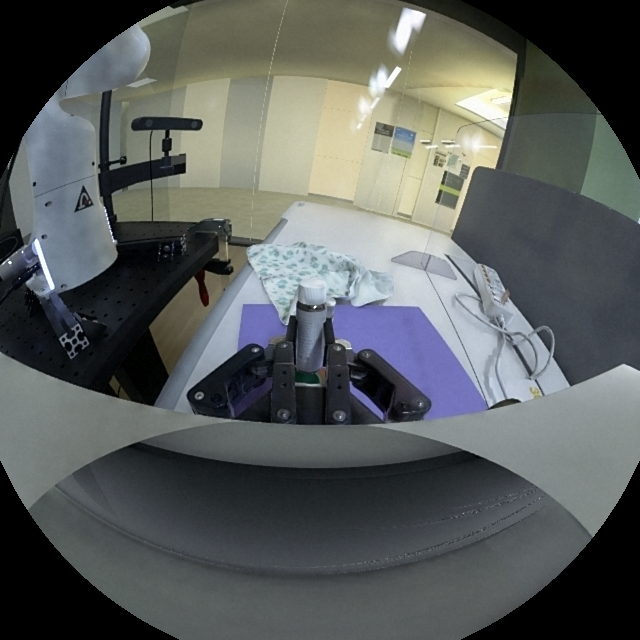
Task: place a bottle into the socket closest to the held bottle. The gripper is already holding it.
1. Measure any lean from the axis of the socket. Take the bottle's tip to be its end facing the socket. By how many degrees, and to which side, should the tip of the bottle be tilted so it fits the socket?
6° to the left

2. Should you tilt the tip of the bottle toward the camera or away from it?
away
